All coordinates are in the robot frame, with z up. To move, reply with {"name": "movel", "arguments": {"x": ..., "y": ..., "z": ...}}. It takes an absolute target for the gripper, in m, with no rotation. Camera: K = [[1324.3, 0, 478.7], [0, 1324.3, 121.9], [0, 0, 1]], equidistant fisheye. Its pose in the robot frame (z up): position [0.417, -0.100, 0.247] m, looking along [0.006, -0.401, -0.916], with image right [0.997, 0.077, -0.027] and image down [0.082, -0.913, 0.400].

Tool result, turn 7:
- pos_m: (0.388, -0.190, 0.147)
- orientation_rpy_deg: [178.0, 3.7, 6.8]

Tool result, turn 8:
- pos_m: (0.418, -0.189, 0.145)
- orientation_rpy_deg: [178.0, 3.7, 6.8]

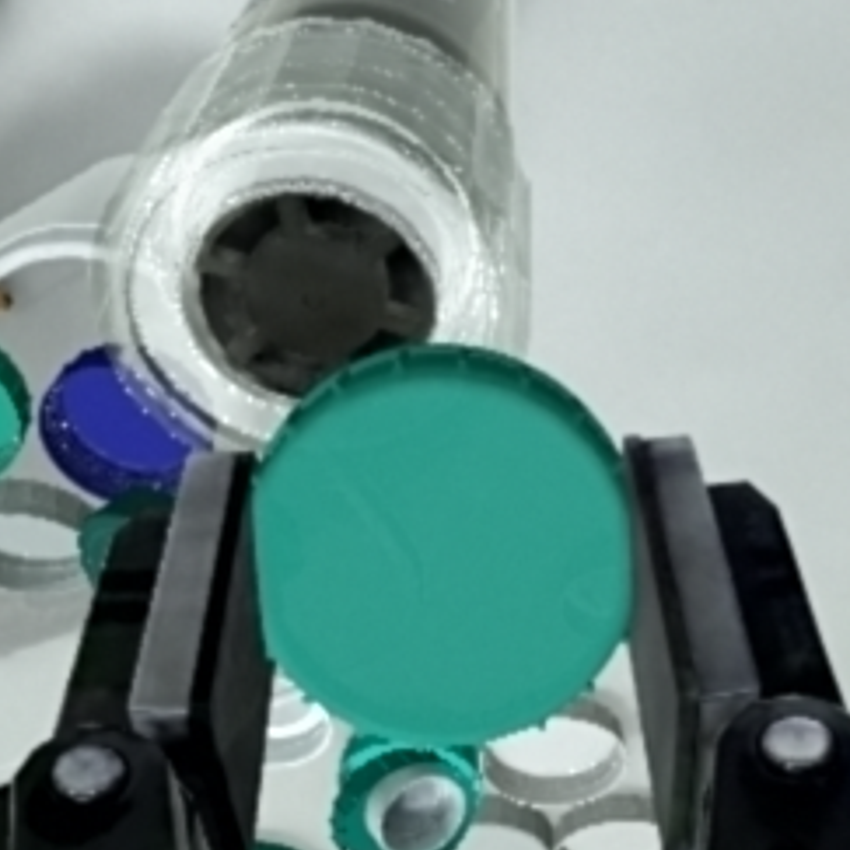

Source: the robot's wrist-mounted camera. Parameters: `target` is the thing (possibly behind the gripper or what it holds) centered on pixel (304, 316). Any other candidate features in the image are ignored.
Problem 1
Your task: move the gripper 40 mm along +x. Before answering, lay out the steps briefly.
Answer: Now at (0.418, -0.189, 0.145)
Move by (0.040, 0.000, 0.000)
x: 0.418 + 0.040 = 0.458
y: -0.189 + 0.000 = -0.189
z: 0.145 + 0.000 = 0.145
Answer: {"name": "movel", "arguments": {"x": 0.458, "y": -0.189, "z": 0.145}}
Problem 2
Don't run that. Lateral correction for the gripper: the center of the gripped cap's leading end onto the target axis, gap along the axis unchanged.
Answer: {"name": "movel", "arguments": {"x": 0.402, "y": -0.171, "z": 0.145}}
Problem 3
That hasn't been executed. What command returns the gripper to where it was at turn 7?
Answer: {"name": "movel", "arguments": {"x": 0.388, "y": -0.190, "z": 0.147}}
